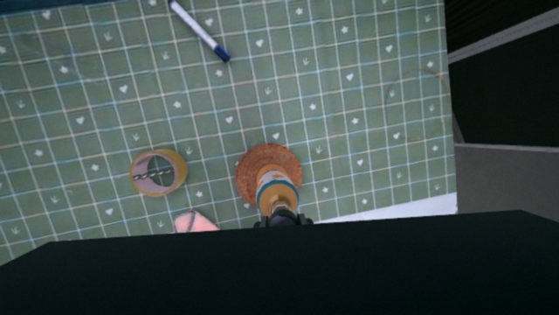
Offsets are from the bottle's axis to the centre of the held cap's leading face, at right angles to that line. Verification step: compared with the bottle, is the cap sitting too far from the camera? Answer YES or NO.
NO
